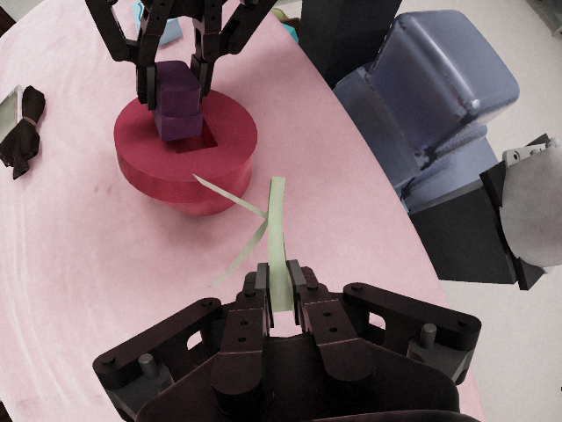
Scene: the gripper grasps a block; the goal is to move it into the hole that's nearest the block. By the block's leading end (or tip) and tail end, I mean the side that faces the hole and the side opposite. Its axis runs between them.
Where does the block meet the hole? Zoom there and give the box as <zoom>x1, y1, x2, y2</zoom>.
<zoom>90, 50, 260, 220</zoom>
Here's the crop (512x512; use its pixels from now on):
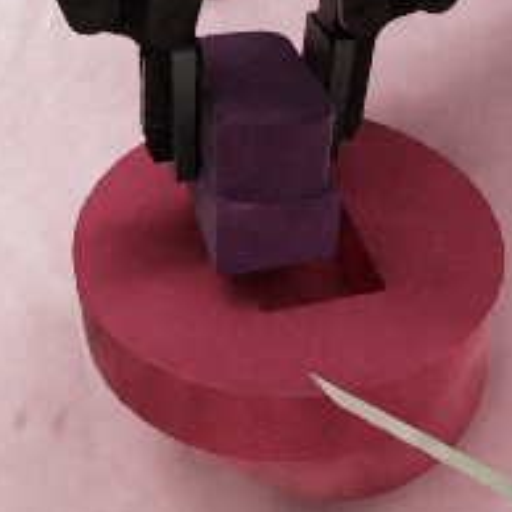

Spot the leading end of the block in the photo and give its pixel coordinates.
[249, 201]

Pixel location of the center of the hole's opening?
[291, 221]

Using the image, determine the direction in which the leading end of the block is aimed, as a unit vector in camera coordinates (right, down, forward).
[-0.27, 0.62, 0.74]

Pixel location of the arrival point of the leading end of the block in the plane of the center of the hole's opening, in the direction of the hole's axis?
[248, 221]

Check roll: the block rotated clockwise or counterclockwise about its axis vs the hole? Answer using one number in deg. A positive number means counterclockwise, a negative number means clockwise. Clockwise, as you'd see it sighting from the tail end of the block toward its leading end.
0

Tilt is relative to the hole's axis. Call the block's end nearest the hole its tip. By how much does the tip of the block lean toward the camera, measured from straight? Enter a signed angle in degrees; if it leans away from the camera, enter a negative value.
6°

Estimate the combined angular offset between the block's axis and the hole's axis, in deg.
6
